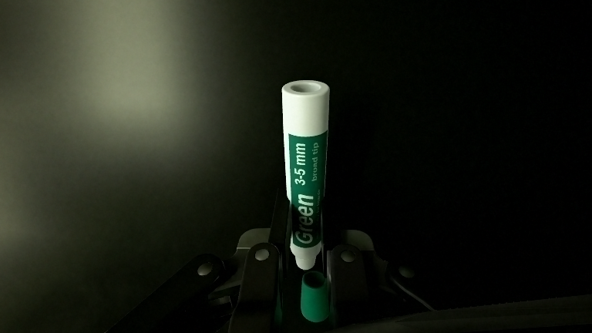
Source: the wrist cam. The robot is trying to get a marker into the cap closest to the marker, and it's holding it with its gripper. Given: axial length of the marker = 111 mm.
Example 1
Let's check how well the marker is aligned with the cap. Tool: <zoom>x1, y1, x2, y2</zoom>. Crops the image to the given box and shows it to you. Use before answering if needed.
<zoom>250, 200, 360, 310</zoom>
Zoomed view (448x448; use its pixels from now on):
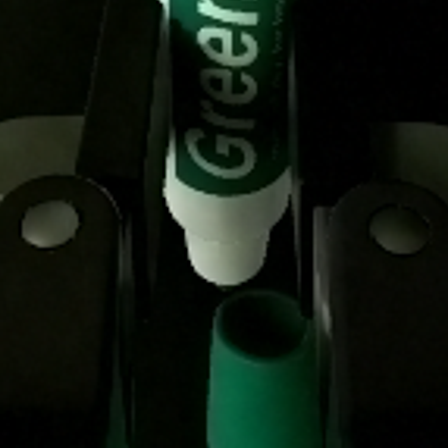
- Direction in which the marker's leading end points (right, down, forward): [0.02, 0.82, 0.58]
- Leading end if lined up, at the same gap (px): (265, 282)
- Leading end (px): (226, 281)

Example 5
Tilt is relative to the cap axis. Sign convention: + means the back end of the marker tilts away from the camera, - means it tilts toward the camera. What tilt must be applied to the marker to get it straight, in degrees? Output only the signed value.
+18

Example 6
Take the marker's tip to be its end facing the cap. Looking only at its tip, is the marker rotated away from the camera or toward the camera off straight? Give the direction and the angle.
Away from the camera, 18°
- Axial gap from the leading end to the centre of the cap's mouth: 7.2 mm
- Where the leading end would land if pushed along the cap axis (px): (227, 321)
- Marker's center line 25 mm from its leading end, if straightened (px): (226, 134)
